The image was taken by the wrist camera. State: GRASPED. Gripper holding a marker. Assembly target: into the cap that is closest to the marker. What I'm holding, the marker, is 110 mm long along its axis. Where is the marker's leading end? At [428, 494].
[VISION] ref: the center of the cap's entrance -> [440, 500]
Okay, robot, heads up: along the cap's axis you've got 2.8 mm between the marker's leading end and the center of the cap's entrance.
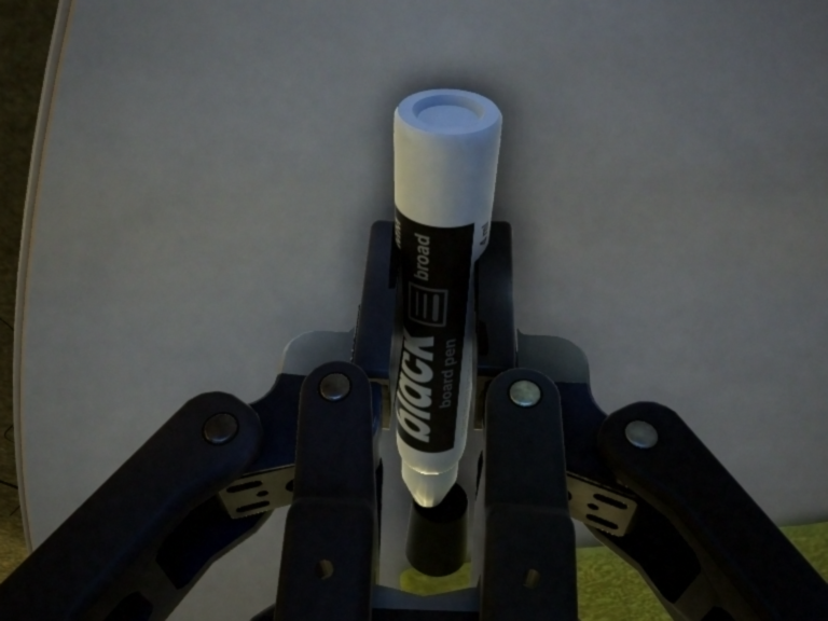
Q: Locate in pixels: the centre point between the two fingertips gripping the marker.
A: [440, 252]
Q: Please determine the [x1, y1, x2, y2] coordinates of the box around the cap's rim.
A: [413, 478, 467, 523]
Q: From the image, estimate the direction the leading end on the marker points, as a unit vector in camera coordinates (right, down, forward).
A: [-0.02, 0.76, 0.65]
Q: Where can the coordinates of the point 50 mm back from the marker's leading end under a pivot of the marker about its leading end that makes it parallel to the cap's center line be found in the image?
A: [437, 355]
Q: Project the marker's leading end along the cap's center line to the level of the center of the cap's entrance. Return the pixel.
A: [427, 500]
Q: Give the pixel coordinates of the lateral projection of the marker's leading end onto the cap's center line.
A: [440, 493]
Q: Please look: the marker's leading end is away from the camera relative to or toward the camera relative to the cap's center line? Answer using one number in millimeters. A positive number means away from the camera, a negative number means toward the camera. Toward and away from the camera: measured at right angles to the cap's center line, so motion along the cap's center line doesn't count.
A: -0.5
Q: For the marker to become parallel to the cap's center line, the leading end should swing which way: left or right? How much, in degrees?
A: left, 1 degree
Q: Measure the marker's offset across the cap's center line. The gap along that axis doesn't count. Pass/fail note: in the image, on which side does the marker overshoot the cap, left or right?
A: Left
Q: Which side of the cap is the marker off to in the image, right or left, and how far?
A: Left, 3.4 mm
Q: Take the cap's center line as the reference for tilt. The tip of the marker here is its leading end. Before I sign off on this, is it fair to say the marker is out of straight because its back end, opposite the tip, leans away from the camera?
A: No
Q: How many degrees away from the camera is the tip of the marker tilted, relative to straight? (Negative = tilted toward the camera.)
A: 2°
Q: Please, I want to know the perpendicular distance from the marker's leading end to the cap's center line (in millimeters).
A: 3.4 mm
